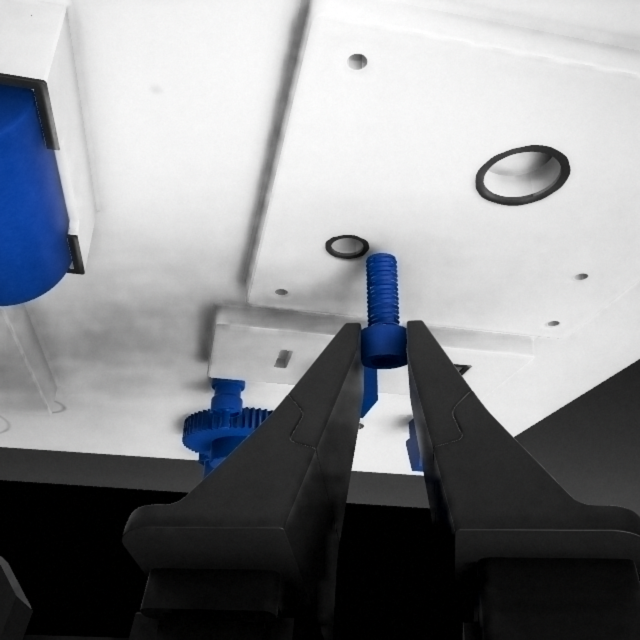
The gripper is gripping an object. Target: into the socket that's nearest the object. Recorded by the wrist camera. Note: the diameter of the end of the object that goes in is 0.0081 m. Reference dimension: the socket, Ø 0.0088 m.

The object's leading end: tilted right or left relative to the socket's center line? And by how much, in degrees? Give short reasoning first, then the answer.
Leading end at [381, 259]
20 mm back along its center line: [383, 331]
If it were straight, that would be at [383, 327]
The difference has a component of 0.6 px right
At about 3.98 px/mm, that's 0.6 / 3.98 = 0.2 mm
Its rear end leans asin(0.2 / 20) = 1° that way, so its leading end points left
So: left, 1 deg
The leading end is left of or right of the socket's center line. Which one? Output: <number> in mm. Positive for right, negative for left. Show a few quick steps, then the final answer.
Leading end at [381, 259], socket at [347, 247]
Gap along the axis ≈ 4.8 mm
Pushed straight in, it lands at [380, 244]
Its miss has a component of 33.6 px right
Scale that way ≈ 3.73 px/mm
Offset = 33.6 / 3.73 = 9.0 mm
So: 9.0
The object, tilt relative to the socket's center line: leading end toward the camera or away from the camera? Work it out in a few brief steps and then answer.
If it were straight, the object would be seen about 58° from end-on
It's seen about 64° from end-on
Its rear end leans 64 - 58 = 6° away from the camera, so its leading end points toward the camera
So: toward
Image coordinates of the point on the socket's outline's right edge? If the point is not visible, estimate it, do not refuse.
[363, 246]
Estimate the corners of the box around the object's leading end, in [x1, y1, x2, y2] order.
[365, 253, 396, 266]
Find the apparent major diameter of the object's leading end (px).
31 px
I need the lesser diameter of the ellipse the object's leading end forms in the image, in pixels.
13 px
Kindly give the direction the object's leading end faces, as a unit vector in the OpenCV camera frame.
[0.00, -0.93, 0.36]
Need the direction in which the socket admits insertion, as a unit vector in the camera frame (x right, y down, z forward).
[0.01, -0.89, 0.45]
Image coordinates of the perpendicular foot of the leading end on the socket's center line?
[347, 262]
